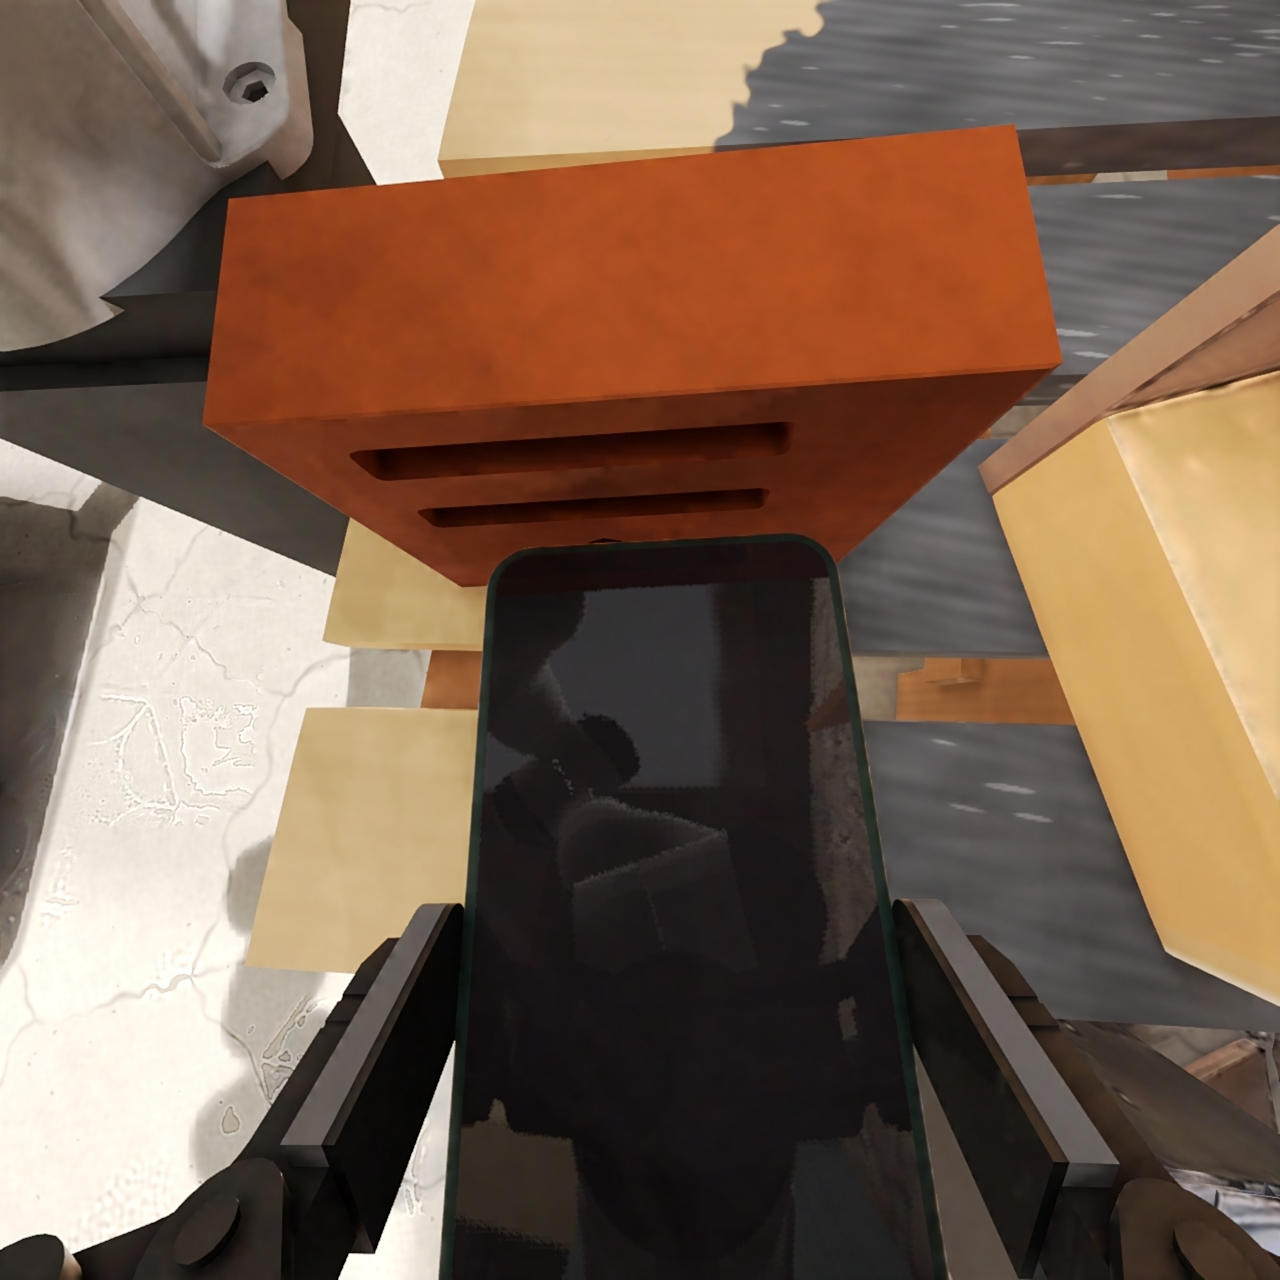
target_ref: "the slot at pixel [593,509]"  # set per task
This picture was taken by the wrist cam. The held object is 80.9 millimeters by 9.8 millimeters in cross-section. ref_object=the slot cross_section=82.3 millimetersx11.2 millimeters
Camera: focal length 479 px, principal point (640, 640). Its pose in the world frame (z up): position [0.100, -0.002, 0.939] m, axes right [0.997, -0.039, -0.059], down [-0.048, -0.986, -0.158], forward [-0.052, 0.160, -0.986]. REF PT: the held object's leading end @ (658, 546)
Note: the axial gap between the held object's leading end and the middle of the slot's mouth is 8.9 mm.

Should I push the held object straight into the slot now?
Not yet. Tilt the held object's tail end 7 deg to the far side, pivoting on its leading end. Move the held object 15.4 mm left and 2.6 mm to the near side. Then push it straight in.

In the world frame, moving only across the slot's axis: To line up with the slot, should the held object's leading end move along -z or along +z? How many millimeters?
3.7 mm +z

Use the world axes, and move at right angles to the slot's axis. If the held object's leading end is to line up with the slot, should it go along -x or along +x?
-x

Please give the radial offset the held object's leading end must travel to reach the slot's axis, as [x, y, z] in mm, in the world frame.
[-15.2, 0.0, 3.7]

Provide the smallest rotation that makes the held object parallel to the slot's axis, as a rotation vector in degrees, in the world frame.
[7, 0, 0]

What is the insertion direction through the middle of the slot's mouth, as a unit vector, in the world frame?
[0.00, 1.00, 0.00]
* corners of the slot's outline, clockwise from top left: (412, 509), (772, 487), (762, 508), (435, 528)
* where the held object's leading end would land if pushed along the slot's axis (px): (656, 511)
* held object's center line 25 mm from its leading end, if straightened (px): (663, 648)
